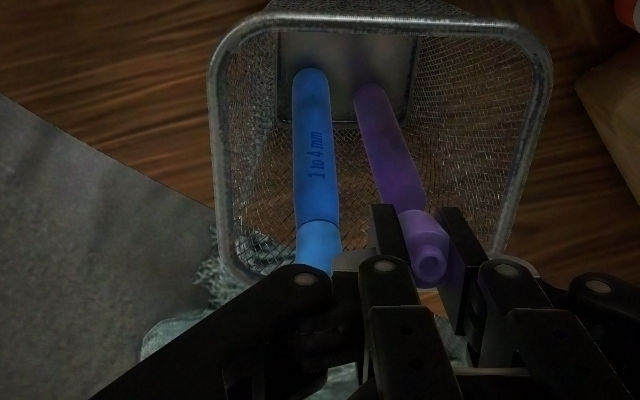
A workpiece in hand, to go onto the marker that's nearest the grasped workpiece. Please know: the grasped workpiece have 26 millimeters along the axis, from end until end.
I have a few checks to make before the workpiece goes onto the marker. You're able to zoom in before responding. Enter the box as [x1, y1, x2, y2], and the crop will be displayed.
[230, 60, 520, 350]
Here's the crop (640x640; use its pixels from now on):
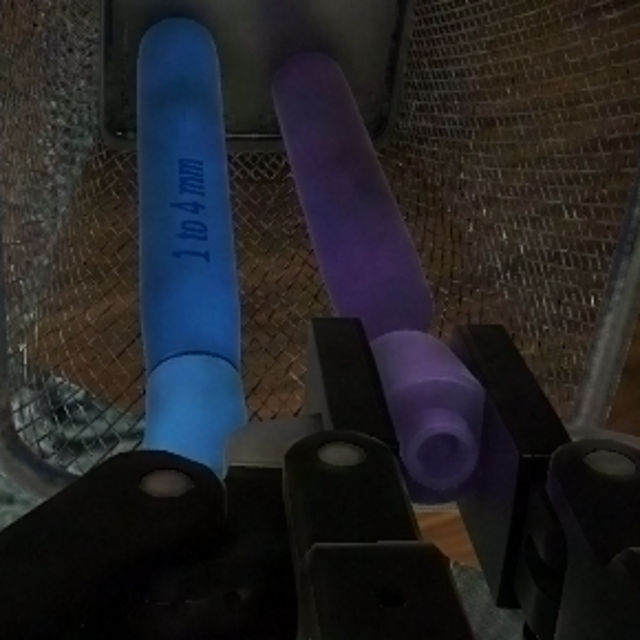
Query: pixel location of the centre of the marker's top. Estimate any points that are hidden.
(387, 314)
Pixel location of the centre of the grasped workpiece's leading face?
(403, 381)
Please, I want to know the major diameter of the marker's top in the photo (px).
96 px
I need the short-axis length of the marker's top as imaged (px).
76 px
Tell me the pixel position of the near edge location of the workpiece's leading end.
(386, 330)
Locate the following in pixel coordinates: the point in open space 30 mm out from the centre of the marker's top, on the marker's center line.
(424, 432)
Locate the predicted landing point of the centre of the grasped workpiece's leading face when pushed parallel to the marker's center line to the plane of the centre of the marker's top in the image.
(369, 271)
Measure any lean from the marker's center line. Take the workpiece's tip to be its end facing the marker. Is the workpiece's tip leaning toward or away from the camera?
It's leaning away from the camera.
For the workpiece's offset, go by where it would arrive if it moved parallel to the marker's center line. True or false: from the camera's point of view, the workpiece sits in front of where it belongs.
True
